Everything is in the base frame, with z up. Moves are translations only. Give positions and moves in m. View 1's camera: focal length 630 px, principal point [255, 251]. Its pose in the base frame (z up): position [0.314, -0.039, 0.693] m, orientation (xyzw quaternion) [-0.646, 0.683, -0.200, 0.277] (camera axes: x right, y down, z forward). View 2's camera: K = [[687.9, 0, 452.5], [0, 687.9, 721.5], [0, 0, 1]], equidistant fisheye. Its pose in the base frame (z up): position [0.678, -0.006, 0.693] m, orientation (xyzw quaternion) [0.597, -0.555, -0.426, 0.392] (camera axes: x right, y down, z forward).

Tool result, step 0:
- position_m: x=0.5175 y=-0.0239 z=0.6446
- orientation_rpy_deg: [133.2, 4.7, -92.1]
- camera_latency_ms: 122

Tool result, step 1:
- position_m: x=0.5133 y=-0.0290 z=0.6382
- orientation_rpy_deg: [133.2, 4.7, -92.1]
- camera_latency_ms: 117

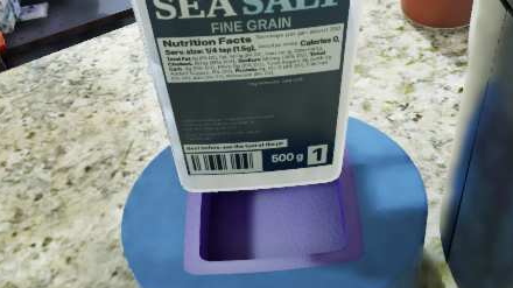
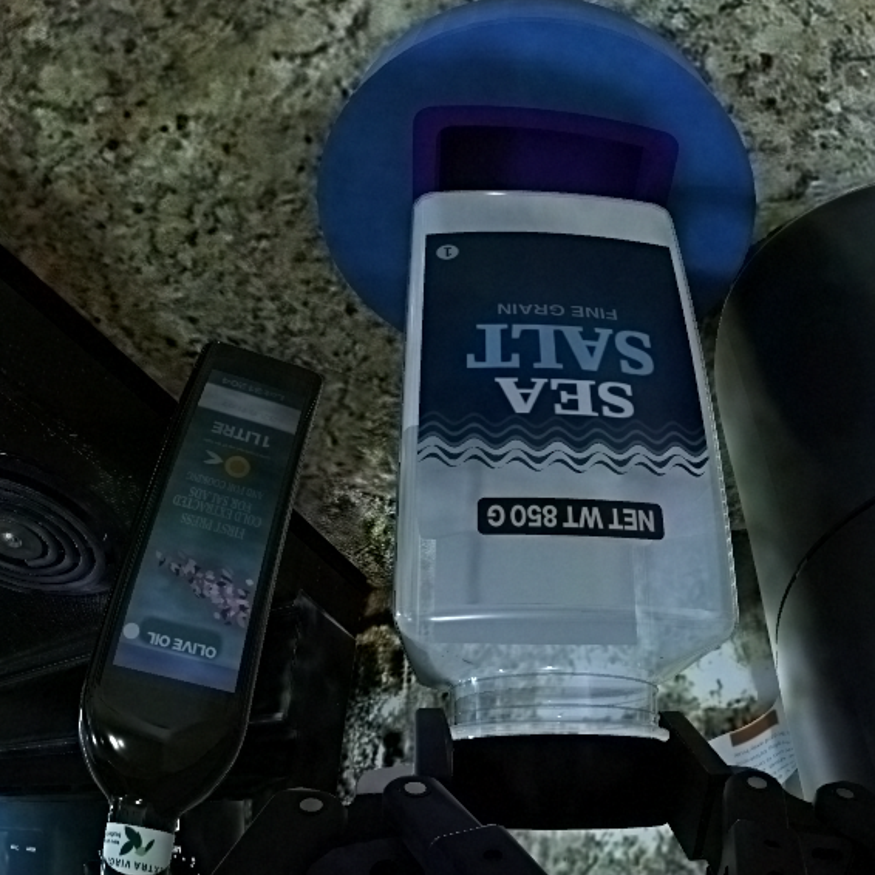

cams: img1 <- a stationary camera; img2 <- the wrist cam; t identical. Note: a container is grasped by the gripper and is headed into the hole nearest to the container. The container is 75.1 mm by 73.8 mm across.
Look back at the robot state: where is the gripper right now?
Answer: x=0.5133 y=-0.0290 z=0.6382
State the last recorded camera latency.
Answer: 117 ms
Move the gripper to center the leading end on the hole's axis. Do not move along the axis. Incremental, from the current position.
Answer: x=-0.0050 y=-0.0017 z=0.0000
